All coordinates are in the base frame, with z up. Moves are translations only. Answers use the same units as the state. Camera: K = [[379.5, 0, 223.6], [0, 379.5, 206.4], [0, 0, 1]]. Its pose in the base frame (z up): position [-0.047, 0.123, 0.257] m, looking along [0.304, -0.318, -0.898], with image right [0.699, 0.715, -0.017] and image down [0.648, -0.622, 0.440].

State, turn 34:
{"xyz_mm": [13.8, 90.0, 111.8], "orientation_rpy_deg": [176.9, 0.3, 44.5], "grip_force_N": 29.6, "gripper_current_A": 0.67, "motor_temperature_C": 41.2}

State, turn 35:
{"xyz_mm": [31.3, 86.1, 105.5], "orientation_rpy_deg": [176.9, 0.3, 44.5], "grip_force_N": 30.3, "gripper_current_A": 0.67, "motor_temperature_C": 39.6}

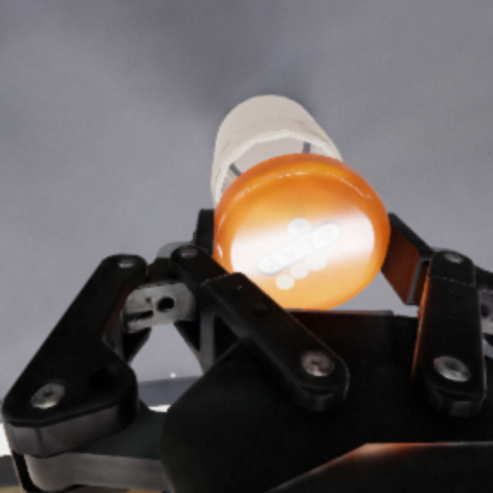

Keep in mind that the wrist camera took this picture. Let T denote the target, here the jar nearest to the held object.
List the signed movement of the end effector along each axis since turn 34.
[17.5, -3.9, -6.3]
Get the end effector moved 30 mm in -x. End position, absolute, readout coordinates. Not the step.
[1.3, 86.1, 105.5]
